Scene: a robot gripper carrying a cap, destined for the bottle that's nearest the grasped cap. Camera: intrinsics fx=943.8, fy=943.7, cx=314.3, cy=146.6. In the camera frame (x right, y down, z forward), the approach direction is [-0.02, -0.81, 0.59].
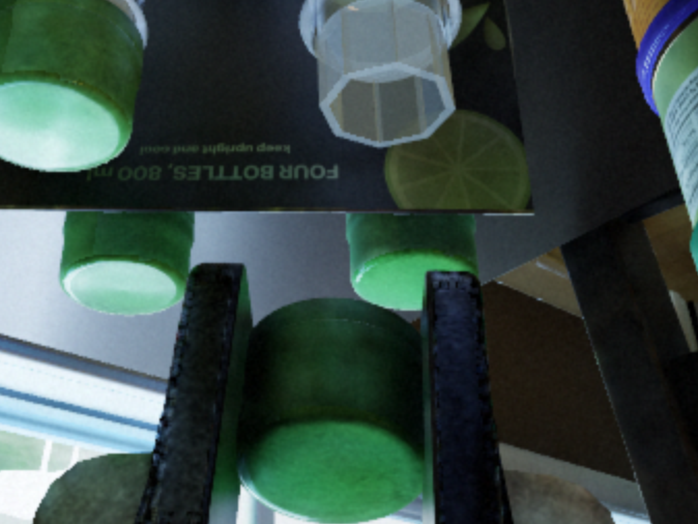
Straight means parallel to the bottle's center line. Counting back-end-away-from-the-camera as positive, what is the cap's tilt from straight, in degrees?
-17 degrees
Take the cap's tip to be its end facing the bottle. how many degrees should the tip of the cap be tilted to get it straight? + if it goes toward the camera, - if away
+17°
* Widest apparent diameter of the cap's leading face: 187 px
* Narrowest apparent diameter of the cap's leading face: 123 px
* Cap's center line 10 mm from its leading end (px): (333, 422)
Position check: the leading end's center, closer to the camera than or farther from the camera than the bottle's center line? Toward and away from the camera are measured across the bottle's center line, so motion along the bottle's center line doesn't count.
Farther
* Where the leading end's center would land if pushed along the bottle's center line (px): (328, 147)
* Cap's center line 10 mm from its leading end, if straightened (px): (338, 433)
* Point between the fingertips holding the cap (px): (338, 308)
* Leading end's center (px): (336, 361)
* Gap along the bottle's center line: 36.7 mm
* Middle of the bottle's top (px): (387, 107)
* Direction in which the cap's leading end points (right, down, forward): [0.06, -0.60, 0.80]
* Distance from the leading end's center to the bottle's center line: 13.4 mm
